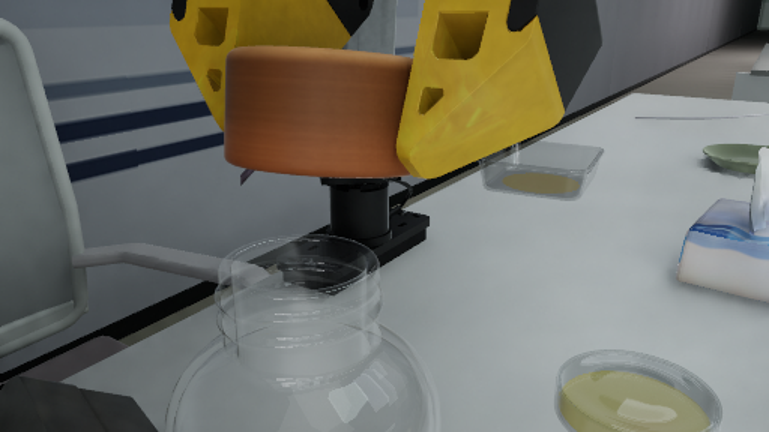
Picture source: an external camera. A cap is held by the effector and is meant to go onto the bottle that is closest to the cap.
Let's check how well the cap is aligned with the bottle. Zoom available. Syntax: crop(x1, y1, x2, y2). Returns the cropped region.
crop(90, 10, 440, 360)
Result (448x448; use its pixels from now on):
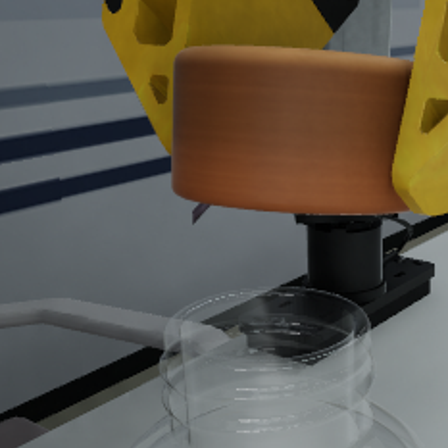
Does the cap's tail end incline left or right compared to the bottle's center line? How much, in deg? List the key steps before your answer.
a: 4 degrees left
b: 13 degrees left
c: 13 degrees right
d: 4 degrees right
Lower end at (300, 199)
20 mm back along its center line: (305, 95)
If it were straight, that would be at (297, 96)
The difference has a component of 8.1 px right
At about 5.26 px/mm, that's 8.1 / 5.26 = 1.5 mm
Its tail end leans asin(1.5 / 20) = 4° that way, so its lower end points left
=> d
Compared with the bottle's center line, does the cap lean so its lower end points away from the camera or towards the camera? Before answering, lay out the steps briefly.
If it were straight, the cap would be seen about 76° from end-on
It's seen about 84° from end-on
Its tail end leans 84 - 76 = 8° away from the camera, so its lower end points towards the camera
=> towards
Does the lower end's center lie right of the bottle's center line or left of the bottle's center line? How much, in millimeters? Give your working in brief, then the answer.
Lower end at (300, 199), bottle at (267, 320)
Gap along the axis ≈ 15.5 mm
Pushed straight on, it lands at (302, 273)
Its miss has a component of 36.2 px right
Scale that way ≈ 5.33 px/mm
Offset = 36.2 / 5.33 = 6.8 mm
=> 6.8 mm right
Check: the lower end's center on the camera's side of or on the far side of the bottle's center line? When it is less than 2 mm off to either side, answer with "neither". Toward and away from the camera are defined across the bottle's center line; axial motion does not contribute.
far side
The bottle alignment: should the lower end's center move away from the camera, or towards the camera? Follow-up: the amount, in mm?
23.9 mm towards
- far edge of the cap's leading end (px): (296, 187)
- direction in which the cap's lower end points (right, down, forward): [-0.06, 0.98, 0.18]
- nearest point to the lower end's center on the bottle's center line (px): (264, 235)
